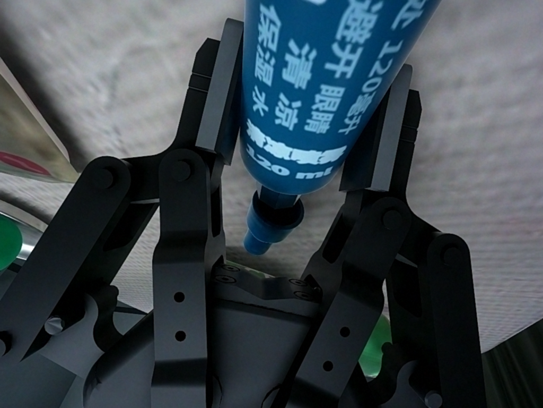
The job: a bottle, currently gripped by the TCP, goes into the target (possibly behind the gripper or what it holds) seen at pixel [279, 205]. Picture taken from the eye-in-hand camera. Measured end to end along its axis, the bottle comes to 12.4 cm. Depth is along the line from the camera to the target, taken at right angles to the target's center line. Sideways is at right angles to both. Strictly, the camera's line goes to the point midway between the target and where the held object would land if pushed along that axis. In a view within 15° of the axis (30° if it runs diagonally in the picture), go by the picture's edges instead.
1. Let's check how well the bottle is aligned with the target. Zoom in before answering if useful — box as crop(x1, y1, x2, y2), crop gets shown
crop(200, 20, 460, 280)
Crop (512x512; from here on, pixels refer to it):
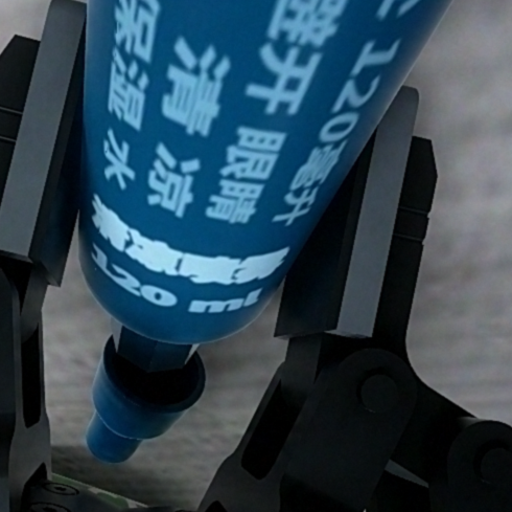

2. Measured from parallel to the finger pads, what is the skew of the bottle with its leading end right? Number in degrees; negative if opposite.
0

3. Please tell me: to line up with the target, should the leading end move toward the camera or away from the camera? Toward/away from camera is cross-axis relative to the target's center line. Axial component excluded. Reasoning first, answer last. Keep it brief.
Leading end at x=154, y=333, target at x=156, y=364
Gap along the axis ≈ 8.7 mm
Pushed straight in, it lands at x=143, y=354
Its miss has a component of 2.5 px away from the camera
Scale that way ≈ 2.96 px/mm
Offset = 2.5 / 2.96 = 0.8 mm
Final answer: toward

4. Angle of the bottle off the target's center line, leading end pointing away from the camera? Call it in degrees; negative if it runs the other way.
9

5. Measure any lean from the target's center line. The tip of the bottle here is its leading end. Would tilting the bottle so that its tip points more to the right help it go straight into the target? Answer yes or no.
no

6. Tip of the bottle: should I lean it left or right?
Left.

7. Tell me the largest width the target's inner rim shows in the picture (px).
92 px

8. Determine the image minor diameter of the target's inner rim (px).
70 px

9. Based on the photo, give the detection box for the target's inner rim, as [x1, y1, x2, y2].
[112, 327, 198, 405]

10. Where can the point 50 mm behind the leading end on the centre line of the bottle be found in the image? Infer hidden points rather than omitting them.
x=208, y=155

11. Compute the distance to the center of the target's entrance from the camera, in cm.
12.2 cm

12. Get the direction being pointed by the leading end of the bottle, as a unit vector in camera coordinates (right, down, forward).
[-0.14, 0.50, 0.85]

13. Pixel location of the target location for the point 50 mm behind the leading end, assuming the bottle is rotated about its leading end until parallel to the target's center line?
x=255, y=149
